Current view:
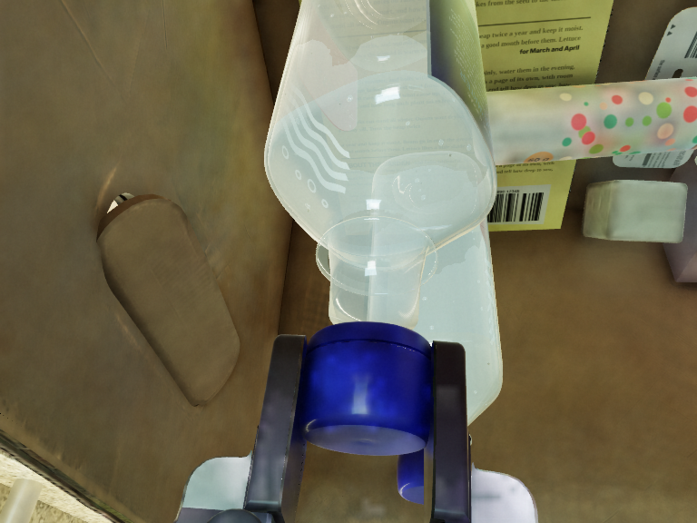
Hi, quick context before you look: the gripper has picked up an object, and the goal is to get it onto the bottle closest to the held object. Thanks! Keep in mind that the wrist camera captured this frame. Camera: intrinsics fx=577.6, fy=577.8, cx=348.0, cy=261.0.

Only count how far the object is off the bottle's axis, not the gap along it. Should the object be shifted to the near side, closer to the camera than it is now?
No
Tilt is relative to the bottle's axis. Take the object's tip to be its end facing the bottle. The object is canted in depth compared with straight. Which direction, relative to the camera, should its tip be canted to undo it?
Away from the camera
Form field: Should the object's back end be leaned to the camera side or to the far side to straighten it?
The back end should be leaned 8° to the camera side.
